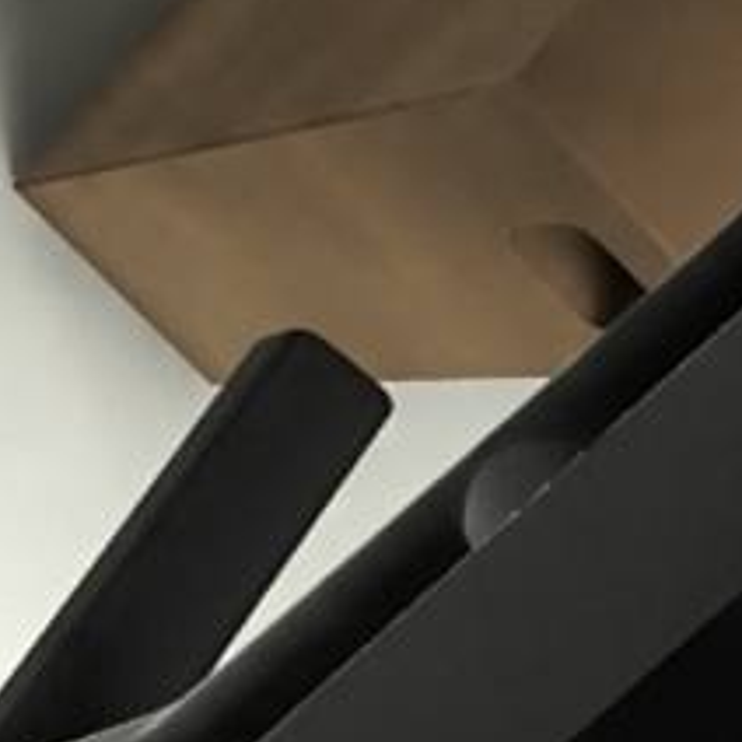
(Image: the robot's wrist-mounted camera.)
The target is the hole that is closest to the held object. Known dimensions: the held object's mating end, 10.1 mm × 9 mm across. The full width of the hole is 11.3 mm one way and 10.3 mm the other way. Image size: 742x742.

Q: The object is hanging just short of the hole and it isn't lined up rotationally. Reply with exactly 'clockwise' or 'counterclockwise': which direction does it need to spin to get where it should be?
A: clockwise
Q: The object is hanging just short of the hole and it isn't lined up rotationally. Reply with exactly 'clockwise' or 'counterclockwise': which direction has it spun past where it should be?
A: counterclockwise
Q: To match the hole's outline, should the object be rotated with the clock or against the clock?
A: with
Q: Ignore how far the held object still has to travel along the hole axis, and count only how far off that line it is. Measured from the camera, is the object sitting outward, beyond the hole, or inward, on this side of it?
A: Outward
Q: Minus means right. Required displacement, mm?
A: -10 mm
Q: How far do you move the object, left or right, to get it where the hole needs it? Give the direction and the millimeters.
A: 10 mm right
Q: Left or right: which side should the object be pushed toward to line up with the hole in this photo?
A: right
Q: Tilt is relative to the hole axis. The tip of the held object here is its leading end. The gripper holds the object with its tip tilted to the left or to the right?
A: The tip is tilted to the left.
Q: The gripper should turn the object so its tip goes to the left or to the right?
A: So the tip goes to the right.
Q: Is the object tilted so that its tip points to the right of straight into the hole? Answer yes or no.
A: no
